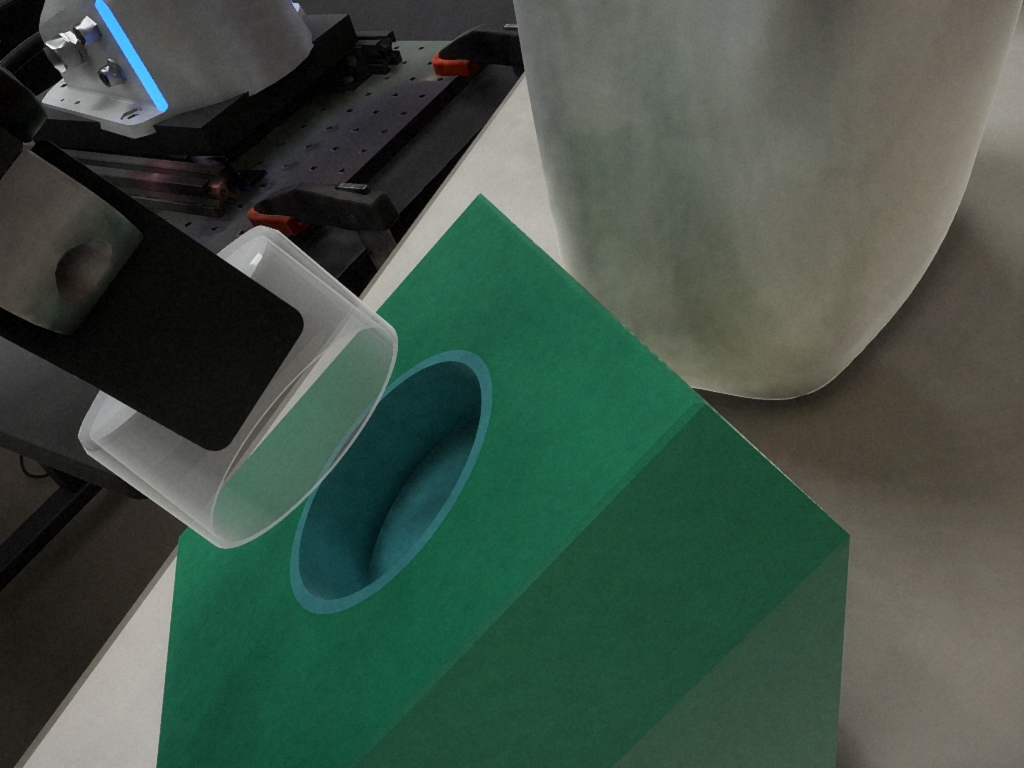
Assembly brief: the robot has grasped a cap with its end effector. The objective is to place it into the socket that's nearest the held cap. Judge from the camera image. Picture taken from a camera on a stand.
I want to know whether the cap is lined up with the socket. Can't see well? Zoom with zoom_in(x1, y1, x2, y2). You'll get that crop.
zoom_in(220, 288, 700, 768)
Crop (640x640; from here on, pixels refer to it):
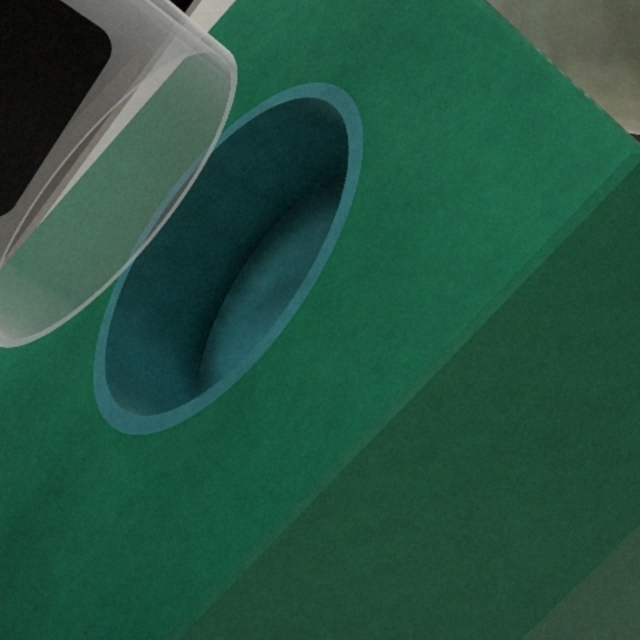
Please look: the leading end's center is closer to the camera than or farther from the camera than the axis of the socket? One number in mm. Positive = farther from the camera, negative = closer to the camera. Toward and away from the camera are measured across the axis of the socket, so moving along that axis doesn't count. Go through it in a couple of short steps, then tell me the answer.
Leading end at [109, 189], socket at [220, 247]
Gap along the axis ≈ 16.6 mm
Pushed straight in, it lands at [210, 254]
Its miss has a component of 4.5 px farther from the camera
Scale that way ≈ 3.25 px/mm
Offset = 4.5 / 3.25 = 1.4 mm
=> 1.4
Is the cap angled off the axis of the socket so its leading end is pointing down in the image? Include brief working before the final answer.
Leading end at [109, 189]
10 mm back along its center line: [46, 141]
If it were straight, that would be at [43, 146]
The difference has a component of 6.5 px up in the image
At about 8.36 px/mm, that's 6.5 / 8.36 = 0.8 mm
Its rear end leans asin(0.8 / 10) = 5° that way, so its leading end points down in the image
=> yes
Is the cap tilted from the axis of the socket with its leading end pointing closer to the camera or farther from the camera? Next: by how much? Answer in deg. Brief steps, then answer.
Leading end at [109, 189]
10 mm back along its center line: [46, 141]
If it were straight, that would be at [43, 146]
The difference has a component of 0.5 px farther from the camera
At about 2.3 px/mm, that's 0.5 / 2.3 = 0.2 mm
Its rear end leans asin(0.2 / 10) = 1° that way, so its leading end points closer to the camera
=> 1 deg closer
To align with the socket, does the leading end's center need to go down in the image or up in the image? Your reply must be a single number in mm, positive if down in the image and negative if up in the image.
-1.4
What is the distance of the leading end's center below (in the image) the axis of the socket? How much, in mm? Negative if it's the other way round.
1.4
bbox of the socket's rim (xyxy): [105, 97, 348, 415]
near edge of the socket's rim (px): [296, 295]
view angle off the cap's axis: 72 deg
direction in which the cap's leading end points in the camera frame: [0.66, 0.61, 0.45]
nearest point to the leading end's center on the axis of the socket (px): [119, 181]
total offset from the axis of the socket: 2.0 mm
